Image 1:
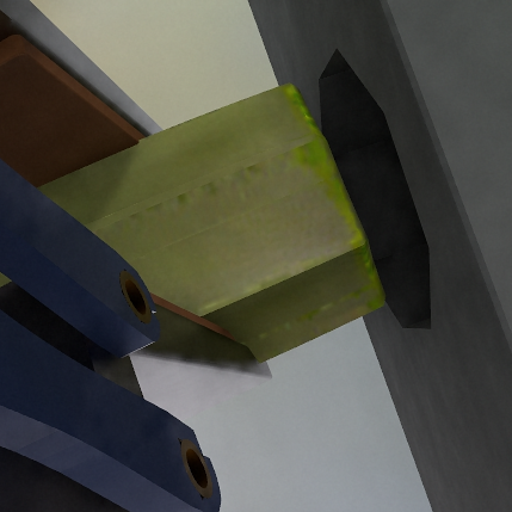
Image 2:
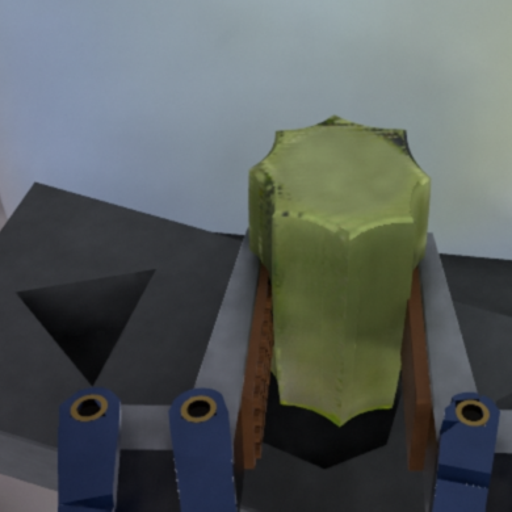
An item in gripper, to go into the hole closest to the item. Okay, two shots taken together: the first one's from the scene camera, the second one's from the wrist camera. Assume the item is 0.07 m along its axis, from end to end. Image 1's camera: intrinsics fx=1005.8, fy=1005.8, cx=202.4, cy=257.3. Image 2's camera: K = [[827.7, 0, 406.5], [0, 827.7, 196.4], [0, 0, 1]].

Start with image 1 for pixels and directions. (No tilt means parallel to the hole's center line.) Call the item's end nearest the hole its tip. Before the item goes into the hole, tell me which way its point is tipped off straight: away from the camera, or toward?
Toward
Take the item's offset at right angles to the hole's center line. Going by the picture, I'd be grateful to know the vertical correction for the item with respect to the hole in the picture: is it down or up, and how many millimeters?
Down, 1.6 mm
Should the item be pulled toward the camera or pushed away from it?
pulled
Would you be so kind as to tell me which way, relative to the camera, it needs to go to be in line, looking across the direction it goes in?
Toward the camera
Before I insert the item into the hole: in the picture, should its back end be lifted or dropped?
Lifted
